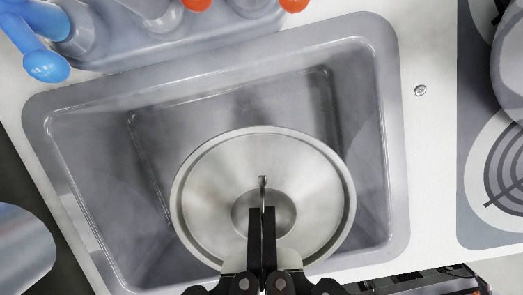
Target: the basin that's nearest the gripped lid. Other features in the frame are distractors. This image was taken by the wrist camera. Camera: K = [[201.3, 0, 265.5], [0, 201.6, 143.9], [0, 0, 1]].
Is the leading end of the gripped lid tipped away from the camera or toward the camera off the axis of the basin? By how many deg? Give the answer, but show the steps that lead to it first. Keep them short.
If it were straight, the gripped lid would be seen about 32° from end-on
It's seen about 38° from end-on
Its back end leans 38 - 32 = 6° away from the camera, so its leading end points toward the camera
=> Toward, 6 degrees
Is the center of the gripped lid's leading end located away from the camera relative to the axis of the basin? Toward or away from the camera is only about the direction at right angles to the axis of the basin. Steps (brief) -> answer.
Leading end at x=263, y=207, basin at x=229, y=186
Gap along the axis ≈ 11.0 mm
Pushed straight in, it lands at x=263, y=199
Its miss has a component of 6.2 px away from the camera
Scale that way ≈ 1.22 px/mm
Offset = 6.2 / 1.22 = 5.1 mm
=> Yes
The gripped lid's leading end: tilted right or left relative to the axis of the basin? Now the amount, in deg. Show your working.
Leading end at x=263, y=207
10 mm back along its center line: x=263, y=216
If it were straight, that would be at x=263, y=215
The difference has a component of 0.6 px right
At about 1.53 px/mm, that's 0.6 / 1.53 = 0.4 mm
Its back end leans asin(0.4 / 10) = 2° that way, so its leading end points left
=> Left, 2 degrees
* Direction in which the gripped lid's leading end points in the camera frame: [-0.02, -0.35, 0.94]
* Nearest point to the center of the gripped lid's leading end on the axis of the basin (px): x=226, y=193
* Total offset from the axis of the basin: 27.2 mm
